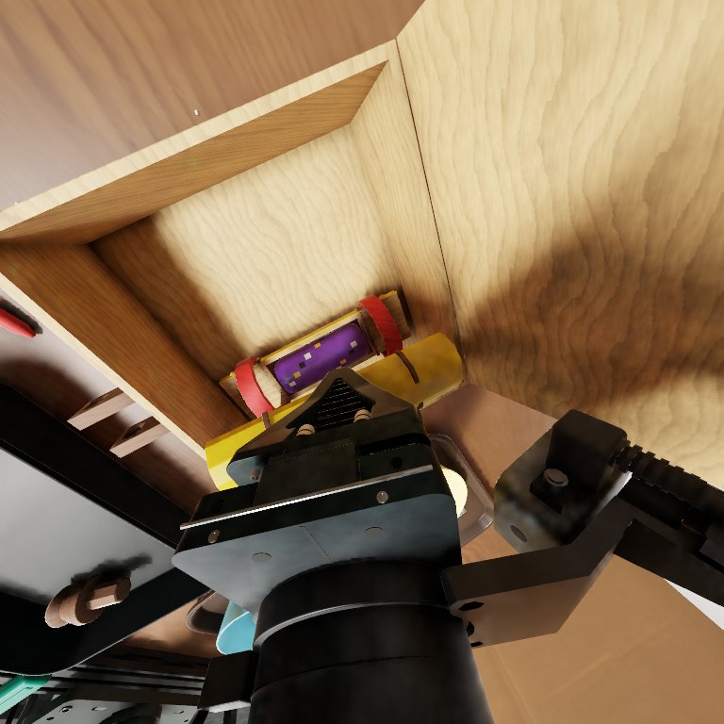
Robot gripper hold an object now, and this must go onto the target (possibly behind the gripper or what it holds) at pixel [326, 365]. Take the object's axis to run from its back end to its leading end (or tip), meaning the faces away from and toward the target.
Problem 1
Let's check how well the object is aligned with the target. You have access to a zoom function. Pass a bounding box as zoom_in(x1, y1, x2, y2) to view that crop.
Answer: zoom_in(160, 230, 560, 630)
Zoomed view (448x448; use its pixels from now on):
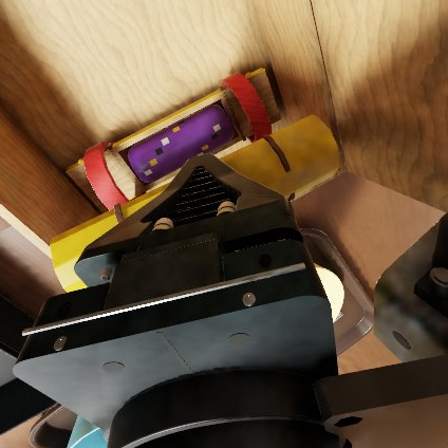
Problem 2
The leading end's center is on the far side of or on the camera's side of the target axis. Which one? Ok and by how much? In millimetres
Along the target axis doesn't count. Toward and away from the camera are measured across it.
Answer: 12 mm to the far side
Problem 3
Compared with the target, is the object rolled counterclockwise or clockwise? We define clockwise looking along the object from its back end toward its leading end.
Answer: Clockwise
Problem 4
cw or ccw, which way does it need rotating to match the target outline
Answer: ccw
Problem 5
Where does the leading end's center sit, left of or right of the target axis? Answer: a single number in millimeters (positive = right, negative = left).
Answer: 2
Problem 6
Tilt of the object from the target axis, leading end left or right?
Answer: Left
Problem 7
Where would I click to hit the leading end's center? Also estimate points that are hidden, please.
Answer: (207, 198)
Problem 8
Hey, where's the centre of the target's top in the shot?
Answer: (185, 152)
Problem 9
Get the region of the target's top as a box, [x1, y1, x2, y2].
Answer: [141, 126, 228, 178]
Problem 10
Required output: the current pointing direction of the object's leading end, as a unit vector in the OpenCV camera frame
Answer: [-0.39, -0.40, 0.83]
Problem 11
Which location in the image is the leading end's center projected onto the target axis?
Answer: (197, 183)
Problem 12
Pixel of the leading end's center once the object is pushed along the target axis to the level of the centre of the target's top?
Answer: (194, 165)
